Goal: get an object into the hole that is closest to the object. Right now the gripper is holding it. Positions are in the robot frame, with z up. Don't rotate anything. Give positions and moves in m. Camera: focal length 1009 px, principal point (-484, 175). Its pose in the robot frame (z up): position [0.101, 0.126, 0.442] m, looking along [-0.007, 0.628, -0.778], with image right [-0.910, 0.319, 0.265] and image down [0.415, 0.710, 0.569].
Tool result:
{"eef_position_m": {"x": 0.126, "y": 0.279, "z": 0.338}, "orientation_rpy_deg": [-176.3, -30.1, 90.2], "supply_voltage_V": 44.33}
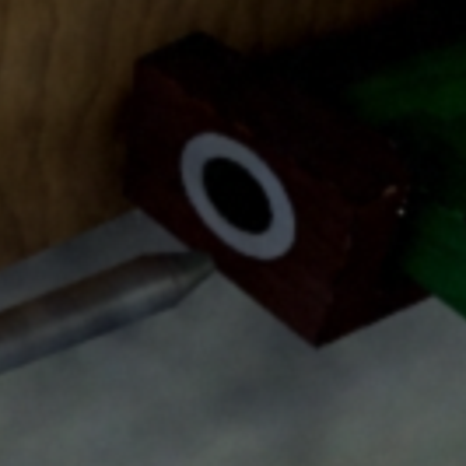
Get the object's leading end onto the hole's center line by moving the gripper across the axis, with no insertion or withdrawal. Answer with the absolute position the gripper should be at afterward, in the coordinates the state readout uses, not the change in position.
{"x": 0.126, "y": 0.273, "z": 0.334}
